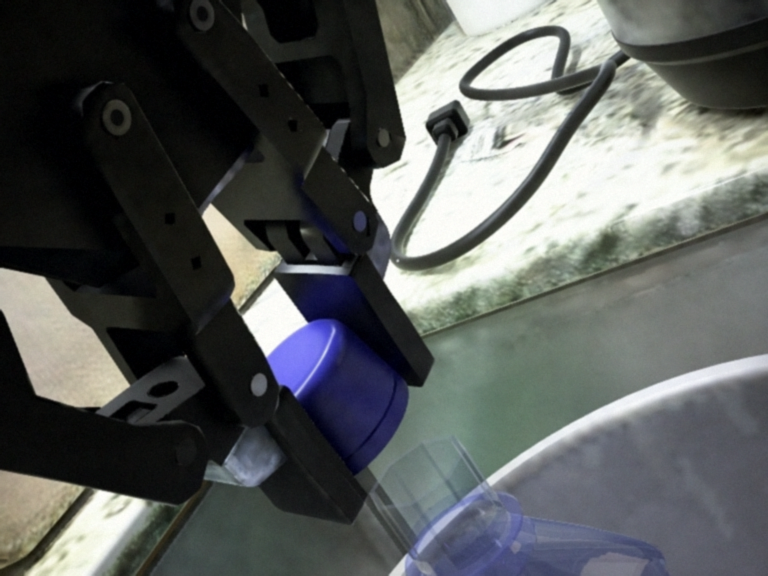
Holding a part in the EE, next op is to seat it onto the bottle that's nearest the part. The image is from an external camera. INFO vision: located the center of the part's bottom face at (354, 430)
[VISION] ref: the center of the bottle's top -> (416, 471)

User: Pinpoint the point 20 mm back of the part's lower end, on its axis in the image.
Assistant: (292, 374)
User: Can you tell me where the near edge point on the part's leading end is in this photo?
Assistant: (374, 459)
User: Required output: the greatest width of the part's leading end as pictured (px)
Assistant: 143 px
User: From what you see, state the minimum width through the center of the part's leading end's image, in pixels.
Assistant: 64 px
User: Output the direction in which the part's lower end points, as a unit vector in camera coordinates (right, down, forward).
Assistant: [0.65, 0.66, 0.38]
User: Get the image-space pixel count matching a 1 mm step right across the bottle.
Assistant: 4.3
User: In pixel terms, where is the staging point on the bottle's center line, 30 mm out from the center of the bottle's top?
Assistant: (348, 371)
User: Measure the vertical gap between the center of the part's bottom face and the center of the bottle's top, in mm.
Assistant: 19.7 mm
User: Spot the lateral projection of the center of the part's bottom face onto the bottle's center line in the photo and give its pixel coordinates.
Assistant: (372, 406)
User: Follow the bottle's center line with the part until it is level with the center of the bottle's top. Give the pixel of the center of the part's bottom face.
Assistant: (400, 496)
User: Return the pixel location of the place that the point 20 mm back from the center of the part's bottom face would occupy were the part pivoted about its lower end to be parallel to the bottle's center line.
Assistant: (305, 360)
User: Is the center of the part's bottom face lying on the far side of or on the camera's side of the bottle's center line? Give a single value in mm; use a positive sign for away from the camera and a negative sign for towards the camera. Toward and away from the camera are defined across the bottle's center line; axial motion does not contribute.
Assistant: -5.4
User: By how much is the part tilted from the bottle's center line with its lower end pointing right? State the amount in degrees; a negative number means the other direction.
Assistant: +11
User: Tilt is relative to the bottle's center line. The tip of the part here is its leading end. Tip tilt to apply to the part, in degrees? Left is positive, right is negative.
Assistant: +11°
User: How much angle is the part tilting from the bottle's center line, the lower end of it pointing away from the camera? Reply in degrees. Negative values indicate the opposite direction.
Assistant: +5
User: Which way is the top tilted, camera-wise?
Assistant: Toward the camera.
